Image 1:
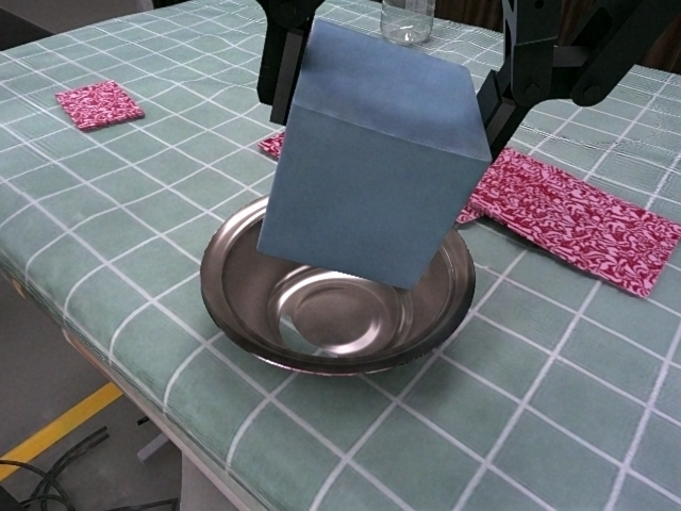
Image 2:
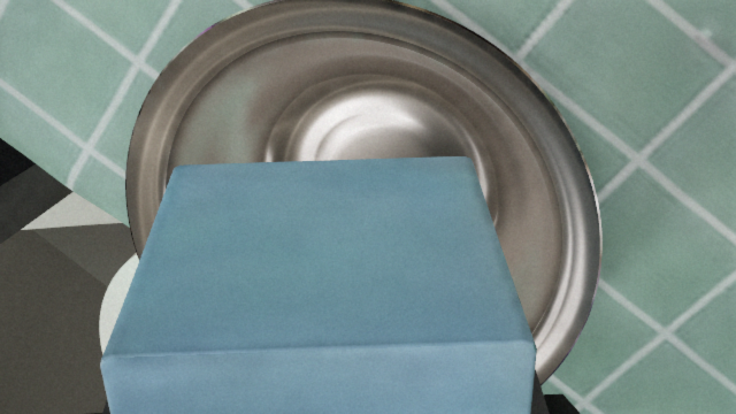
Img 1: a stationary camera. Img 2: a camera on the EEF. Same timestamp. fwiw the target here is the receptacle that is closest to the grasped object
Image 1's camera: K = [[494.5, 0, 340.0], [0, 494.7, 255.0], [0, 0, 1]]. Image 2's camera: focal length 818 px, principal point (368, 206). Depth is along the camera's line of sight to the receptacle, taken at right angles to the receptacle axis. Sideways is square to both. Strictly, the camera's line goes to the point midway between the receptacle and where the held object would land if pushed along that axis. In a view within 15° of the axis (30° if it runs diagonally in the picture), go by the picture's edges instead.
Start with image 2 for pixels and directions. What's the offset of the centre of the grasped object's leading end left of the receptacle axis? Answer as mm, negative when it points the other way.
-1.3
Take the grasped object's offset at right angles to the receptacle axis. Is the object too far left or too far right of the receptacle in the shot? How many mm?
Right, 1.3 mm
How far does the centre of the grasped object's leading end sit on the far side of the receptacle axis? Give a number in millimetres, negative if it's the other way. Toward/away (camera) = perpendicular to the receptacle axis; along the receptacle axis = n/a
-1.5
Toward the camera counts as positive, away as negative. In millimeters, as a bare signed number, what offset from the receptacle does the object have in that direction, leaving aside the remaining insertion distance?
1.5
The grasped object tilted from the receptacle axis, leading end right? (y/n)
no
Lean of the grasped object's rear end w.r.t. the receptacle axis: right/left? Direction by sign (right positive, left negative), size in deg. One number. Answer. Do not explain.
+15
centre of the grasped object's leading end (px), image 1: (341, 216)
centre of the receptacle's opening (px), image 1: (337, 259)
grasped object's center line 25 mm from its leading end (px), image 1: (358, 174)
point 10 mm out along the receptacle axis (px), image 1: (337, 244)
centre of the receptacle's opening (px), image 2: (348, 242)
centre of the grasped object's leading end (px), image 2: (328, 288)
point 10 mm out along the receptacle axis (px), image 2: (338, 260)
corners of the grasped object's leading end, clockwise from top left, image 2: (170, 162), (473, 154), (461, 394), (204, 404)
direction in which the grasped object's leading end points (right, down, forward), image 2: [-0.04, -0.47, 0.88]
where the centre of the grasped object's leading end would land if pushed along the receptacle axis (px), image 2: (354, 241)
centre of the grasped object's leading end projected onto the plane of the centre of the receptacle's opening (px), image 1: (341, 258)
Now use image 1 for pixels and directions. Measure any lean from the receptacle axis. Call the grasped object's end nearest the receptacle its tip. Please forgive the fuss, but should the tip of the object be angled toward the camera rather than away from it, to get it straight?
Yes
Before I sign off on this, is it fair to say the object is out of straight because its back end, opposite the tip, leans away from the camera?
No
